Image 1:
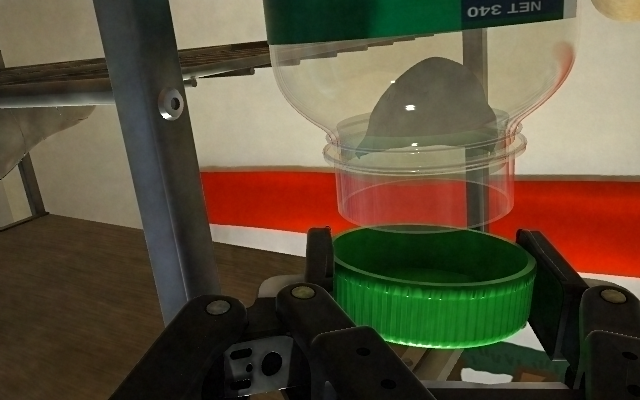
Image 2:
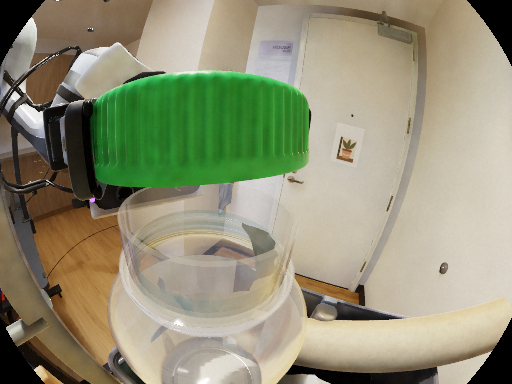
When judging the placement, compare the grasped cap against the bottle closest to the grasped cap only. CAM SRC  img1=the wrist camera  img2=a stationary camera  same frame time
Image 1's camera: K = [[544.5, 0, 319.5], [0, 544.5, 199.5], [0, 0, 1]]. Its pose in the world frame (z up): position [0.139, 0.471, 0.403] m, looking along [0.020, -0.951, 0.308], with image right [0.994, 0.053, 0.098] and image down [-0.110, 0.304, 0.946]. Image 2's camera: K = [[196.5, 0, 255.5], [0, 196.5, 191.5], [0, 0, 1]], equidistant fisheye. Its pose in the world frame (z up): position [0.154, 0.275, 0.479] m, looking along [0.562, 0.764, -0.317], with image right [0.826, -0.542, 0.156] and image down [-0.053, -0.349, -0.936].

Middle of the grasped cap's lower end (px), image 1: (426, 249)
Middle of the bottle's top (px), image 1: (423, 202)
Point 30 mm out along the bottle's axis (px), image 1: (427, 294)
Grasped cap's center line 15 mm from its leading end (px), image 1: (423, 298)
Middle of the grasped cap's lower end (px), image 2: (201, 158)
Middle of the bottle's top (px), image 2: (208, 205)
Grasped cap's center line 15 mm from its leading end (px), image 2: (199, 106)
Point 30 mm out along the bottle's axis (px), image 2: (222, 93)
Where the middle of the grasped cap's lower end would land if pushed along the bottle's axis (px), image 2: (198, 196)
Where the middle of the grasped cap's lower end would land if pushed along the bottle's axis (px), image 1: (425, 210)
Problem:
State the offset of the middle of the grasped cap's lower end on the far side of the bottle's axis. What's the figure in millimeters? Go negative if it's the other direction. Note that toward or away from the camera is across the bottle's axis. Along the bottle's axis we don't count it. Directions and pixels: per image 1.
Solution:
-6.7
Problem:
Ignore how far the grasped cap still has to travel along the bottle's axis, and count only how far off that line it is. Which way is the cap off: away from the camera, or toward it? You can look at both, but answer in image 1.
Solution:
toward
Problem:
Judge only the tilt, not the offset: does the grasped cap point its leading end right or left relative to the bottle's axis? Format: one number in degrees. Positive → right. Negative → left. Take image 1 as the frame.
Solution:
5
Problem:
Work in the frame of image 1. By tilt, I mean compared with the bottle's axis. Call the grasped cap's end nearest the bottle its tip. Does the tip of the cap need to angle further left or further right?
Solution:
Further left
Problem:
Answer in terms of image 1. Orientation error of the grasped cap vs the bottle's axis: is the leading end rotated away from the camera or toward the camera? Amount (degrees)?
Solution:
Away, 7 degrees
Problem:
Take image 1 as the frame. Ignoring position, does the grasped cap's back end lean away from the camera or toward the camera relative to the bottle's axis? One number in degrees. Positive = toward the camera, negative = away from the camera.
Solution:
7
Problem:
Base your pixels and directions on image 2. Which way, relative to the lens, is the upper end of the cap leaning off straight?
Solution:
Away from the lens
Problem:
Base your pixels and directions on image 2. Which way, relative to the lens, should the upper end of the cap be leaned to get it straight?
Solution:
Toward the lens
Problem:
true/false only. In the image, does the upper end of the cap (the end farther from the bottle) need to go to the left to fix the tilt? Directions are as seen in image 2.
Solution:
false
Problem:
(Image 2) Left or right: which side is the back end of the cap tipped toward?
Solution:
Left
